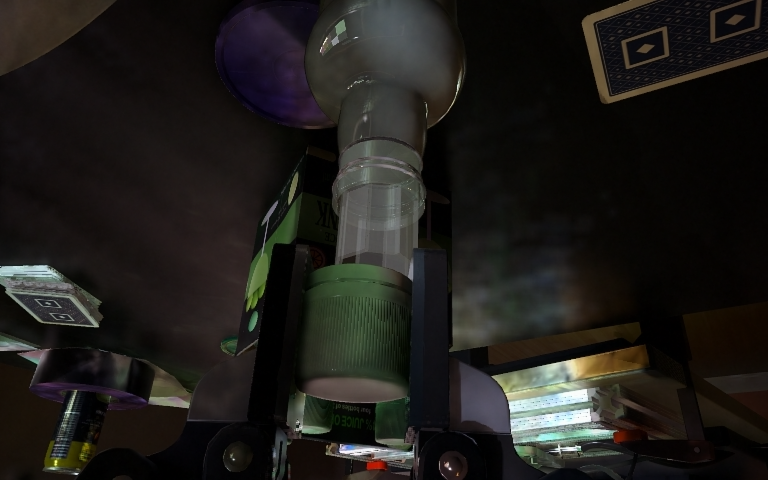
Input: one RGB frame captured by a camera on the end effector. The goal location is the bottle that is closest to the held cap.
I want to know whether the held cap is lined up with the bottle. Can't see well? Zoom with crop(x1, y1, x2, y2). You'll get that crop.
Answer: crop(240, 120, 560, 440)
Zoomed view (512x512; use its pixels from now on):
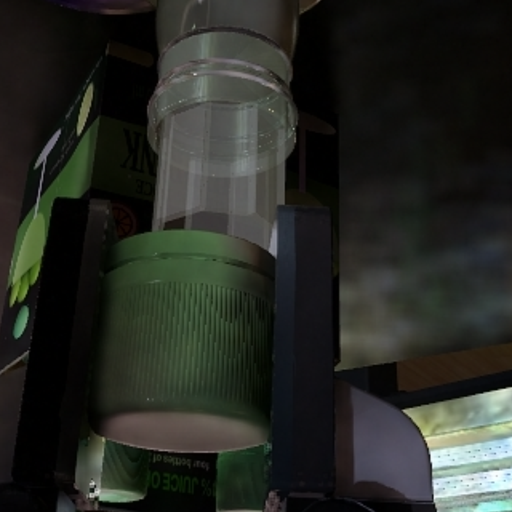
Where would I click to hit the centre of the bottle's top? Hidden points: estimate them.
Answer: [216, 238]
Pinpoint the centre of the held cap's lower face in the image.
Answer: [191, 268]
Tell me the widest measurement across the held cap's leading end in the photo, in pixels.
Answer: 179
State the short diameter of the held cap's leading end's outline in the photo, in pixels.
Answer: 72
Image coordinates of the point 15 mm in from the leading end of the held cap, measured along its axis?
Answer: [185, 373]
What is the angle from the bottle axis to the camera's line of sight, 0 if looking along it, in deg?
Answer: 63
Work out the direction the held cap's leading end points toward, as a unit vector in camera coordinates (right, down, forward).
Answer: [0.04, -0.88, 0.48]
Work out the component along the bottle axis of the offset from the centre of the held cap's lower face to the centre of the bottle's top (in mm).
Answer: 8
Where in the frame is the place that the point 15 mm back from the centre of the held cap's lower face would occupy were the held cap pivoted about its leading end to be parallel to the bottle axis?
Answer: [185, 372]
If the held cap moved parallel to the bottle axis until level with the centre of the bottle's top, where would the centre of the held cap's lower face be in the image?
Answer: [195, 215]
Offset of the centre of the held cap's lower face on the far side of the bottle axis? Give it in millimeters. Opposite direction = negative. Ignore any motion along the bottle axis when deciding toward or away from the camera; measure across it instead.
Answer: -7
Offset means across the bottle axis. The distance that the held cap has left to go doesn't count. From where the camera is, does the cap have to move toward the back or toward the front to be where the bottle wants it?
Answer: back
